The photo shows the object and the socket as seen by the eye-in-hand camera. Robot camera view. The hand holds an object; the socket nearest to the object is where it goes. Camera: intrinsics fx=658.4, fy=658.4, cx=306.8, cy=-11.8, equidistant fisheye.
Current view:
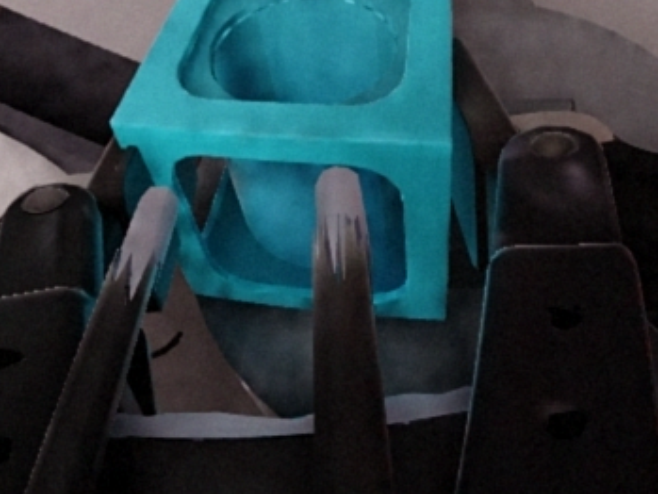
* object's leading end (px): (333, 210)
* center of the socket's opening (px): (478, 184)
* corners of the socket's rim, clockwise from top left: (369, 98), (572, 93), (608, 284), (354, 291)
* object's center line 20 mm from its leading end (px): (319, 140)
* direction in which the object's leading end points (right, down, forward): [0.14, 0.83, 0.54]
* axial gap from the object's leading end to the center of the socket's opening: 2.8 mm
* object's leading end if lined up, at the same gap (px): (479, 176)
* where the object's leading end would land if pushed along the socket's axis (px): (334, 217)
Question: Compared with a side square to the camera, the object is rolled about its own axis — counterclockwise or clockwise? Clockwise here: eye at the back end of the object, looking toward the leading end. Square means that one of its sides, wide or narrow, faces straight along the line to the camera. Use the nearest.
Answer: clockwise
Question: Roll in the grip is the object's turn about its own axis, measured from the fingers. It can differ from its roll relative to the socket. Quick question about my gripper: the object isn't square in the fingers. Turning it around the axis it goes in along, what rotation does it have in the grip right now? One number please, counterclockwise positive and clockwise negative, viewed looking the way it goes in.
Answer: -12°
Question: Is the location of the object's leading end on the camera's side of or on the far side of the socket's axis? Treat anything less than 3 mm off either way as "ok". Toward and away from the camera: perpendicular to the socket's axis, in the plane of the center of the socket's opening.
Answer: camera's side
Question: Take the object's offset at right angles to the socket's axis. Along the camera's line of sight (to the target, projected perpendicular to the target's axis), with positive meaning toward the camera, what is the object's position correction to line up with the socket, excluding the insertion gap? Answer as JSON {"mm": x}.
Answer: {"mm": -7.0}
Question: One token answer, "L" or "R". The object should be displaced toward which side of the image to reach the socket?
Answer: R
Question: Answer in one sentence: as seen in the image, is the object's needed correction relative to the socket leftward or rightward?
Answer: Its needed correction is rightward.
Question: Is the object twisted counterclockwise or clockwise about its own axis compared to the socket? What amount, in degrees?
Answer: 3° clockwise
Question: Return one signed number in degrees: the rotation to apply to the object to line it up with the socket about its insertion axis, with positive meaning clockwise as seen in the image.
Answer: -3
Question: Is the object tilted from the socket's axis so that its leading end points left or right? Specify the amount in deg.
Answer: 1° right
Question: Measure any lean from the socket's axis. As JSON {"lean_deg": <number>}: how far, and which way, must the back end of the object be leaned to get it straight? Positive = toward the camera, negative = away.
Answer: {"lean_deg": 4}
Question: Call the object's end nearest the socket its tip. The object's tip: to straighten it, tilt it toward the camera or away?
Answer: Away, by 4°.
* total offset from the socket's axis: 29.5 mm
